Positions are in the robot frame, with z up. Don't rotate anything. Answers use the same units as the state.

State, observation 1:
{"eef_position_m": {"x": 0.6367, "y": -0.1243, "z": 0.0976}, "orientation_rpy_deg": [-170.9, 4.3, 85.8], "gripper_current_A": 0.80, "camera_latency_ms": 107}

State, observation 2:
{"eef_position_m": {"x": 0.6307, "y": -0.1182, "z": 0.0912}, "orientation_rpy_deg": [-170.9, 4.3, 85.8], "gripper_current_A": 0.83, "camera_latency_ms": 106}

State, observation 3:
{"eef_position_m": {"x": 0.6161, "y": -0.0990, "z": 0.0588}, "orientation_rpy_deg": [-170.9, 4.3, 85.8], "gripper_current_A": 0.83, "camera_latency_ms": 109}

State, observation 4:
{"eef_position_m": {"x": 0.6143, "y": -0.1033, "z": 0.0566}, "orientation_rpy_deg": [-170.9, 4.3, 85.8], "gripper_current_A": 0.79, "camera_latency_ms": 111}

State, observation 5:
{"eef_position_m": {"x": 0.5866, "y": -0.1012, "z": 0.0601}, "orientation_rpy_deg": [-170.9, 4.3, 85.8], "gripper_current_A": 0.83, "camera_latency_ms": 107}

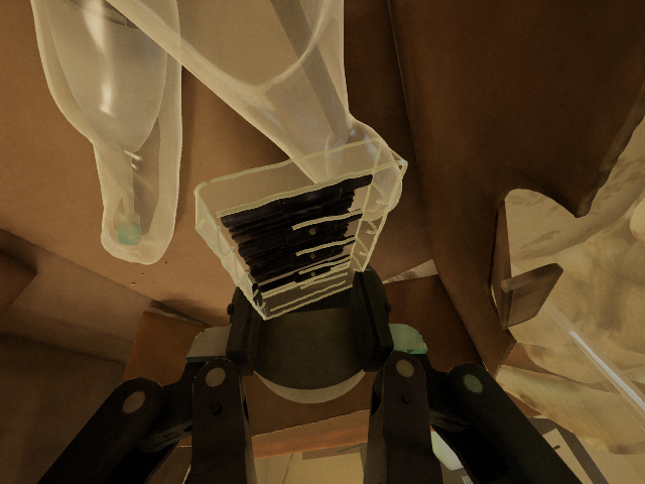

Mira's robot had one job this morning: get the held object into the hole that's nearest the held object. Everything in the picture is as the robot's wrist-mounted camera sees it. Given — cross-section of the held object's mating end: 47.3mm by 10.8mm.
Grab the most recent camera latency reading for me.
107 ms
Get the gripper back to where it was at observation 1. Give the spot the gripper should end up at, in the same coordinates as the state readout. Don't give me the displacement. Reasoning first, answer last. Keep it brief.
Now at {"x": 0.5866, "y": -0.1012, "z": 0.0601}
Move by {"x": 0.0501, "y": -0.0231, "z": 0.0375}
x: 0.5866 + 0.0501 = 0.6367
y: -0.1012 - 0.0231 = -0.1243
z: 0.0601 + 0.0375 = 0.0976
Answer: {"x": 0.6367, "y": -0.1243, "z": 0.0976}
